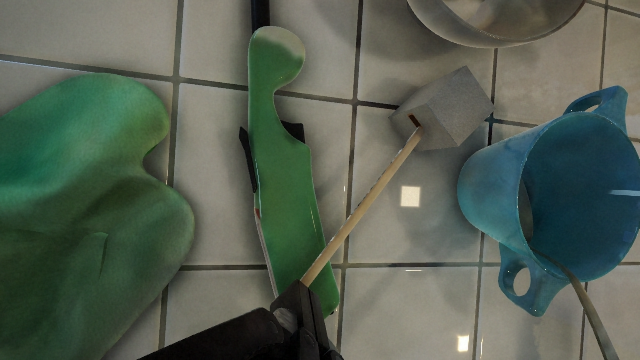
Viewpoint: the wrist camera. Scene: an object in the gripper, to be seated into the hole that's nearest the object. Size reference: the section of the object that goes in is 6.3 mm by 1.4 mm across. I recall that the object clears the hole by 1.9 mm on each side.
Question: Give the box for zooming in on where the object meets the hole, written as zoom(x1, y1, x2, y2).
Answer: zoom(370, 90, 470, 190)
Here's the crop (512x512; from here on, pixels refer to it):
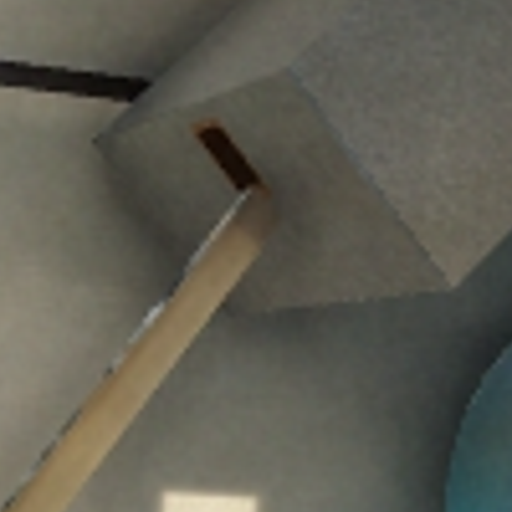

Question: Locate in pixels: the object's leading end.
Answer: (265, 203)

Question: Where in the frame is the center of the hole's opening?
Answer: (230, 160)

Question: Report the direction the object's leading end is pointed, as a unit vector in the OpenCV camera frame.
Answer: [0.62, -0.75, 0.21]

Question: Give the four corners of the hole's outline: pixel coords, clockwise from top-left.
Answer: (194, 132), (218, 124), (267, 189), (242, 196)

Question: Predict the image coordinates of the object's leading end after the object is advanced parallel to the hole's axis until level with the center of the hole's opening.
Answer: (271, 197)

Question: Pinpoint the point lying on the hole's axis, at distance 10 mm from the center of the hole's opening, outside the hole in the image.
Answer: (175, 213)

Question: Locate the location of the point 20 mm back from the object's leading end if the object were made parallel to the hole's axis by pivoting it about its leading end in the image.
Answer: (154, 311)

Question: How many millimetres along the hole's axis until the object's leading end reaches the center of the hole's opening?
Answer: 1.1 mm

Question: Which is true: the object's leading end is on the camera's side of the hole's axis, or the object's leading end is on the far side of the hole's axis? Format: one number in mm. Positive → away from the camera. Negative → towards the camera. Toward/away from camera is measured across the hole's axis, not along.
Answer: -0.5

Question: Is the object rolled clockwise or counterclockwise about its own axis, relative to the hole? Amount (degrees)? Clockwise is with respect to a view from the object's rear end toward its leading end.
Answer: Can't tell exactly from this view: somewhere between 29 degrees clockwise and 15 degrees counterclockwise. I'd look again from closer, or from another side.

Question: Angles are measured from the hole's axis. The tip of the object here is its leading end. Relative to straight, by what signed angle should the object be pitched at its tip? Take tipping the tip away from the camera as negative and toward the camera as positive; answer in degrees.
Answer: +2°

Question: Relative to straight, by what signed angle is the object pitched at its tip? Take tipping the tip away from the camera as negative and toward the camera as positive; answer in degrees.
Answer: -2°

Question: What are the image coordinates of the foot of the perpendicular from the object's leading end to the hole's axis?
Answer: (224, 166)

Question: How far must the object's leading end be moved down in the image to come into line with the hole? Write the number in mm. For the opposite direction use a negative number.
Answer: -6.6

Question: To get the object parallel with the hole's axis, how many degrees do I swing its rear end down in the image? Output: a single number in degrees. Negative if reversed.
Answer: -8

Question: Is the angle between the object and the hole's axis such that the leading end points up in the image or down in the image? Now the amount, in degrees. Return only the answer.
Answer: 8 degrees up

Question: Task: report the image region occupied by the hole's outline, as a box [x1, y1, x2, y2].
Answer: [194, 124, 267, 196]

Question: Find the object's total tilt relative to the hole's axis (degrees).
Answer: 8
